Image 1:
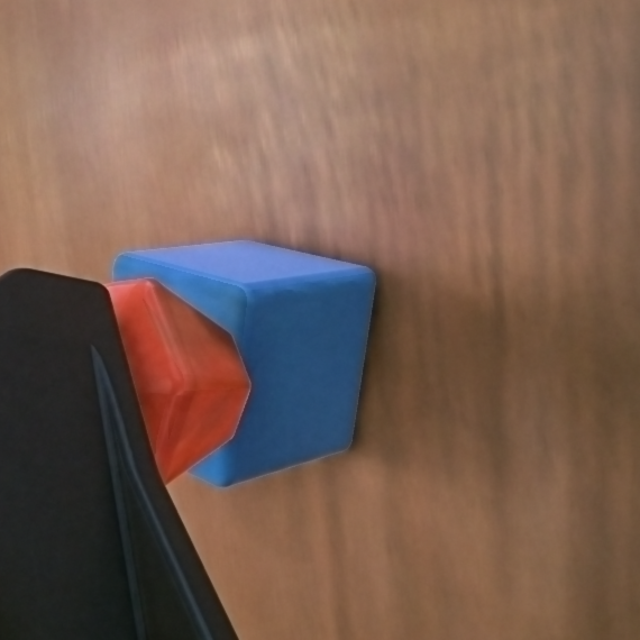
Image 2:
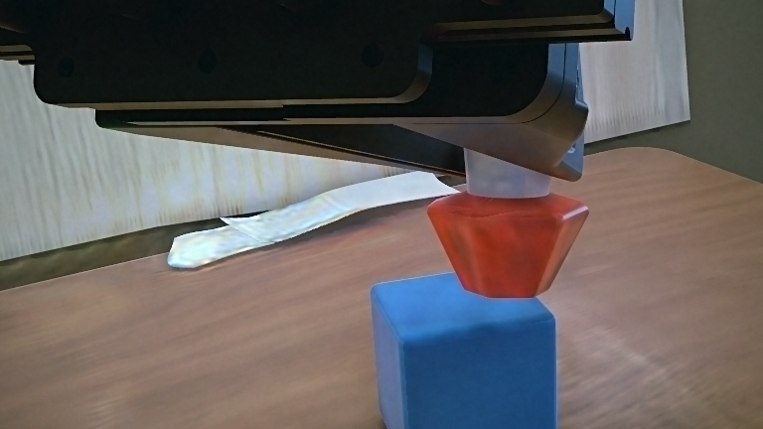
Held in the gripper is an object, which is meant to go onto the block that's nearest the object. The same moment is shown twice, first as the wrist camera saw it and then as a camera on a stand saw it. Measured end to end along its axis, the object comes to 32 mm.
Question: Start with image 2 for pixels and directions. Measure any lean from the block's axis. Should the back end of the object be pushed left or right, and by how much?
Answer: Left, 3°
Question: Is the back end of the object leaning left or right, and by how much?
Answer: Right, 3°
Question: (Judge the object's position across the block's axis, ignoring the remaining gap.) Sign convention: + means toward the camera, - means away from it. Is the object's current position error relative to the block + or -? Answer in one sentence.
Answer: The error is +.
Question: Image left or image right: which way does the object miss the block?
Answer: Image right
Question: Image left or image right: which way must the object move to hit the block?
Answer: Image left
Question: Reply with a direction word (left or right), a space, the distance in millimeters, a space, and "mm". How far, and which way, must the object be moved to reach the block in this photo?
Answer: left 8.9 mm
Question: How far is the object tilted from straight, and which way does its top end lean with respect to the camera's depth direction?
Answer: 12 degrees, top end away from the camera
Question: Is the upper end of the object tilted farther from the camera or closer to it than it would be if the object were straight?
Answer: farther
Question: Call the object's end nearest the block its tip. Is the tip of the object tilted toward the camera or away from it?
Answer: toward
